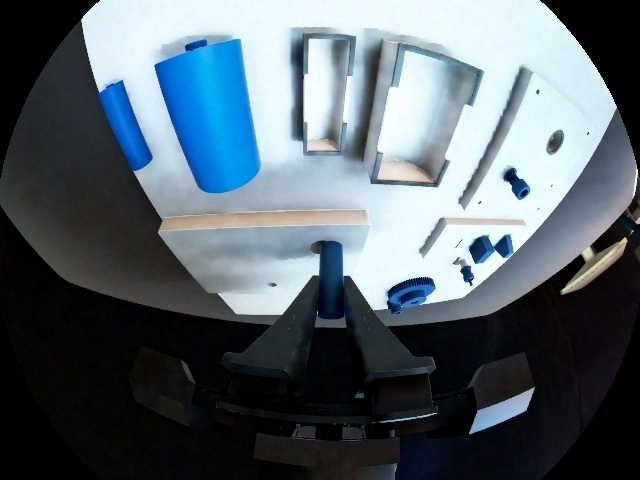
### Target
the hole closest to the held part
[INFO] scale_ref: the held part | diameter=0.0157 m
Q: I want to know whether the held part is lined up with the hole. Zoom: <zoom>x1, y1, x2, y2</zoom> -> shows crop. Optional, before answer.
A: <zoom>260, 220, 400, 360</zoom>
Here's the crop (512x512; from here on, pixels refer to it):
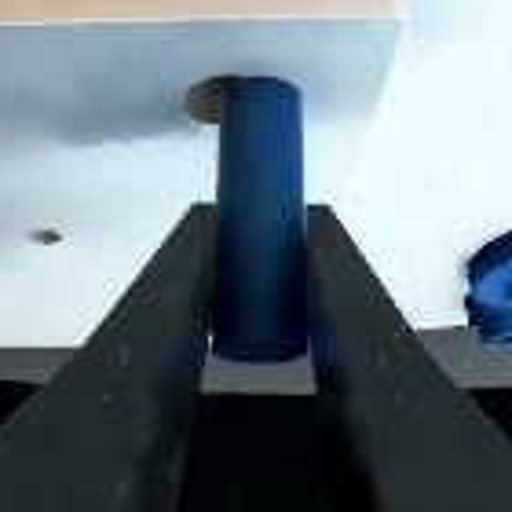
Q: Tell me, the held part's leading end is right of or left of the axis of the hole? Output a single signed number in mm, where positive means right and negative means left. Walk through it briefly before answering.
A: Leading end at (260, 97), hole at (226, 101)
Gap along the axis ≈ 1.1 mm
Pushed straight in, it lands at (259, 93)
Its miss has a component of 34.0 px right
Scale that way ≈ 5.25 px/mm
Offset = 34.0 / 5.25 = 6.5 mm
So: 6.5
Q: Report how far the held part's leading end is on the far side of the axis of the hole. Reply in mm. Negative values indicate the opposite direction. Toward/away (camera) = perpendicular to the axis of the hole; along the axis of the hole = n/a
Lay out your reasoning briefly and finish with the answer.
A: Leading end at (260, 97), hole at (226, 101)
Gap along the axis ≈ 1.1 mm
Pushed straight in, it lands at (259, 93)
Its miss has a component of 5.5 px toward the camera
Scale that way ≈ 2.98 px/mm
Offset = 5.5 / 2.98 = 1.8 mm
So: -1.8
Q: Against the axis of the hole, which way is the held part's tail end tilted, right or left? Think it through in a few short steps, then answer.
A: Leading end at (260, 97)
30 mm back along its center line: (260, 246)
If it were straight, that would be at (275, 242)
The difference has a component of 15.1 px left
At about 5.88 px/mm, that's 15.1 / 5.88 = 2.6 mm
Its tail end leans asin(2.6 / 30) = 5° that way, so its leading end points right
So: left
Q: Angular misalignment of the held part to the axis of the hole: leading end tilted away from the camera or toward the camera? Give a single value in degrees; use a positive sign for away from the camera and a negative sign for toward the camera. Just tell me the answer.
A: -2
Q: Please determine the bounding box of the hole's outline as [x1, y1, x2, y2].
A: [182, 75, 270, 125]
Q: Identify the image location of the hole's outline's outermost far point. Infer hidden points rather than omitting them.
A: (229, 125)
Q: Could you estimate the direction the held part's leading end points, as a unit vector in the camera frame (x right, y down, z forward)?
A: [0.03, -0.83, 0.56]
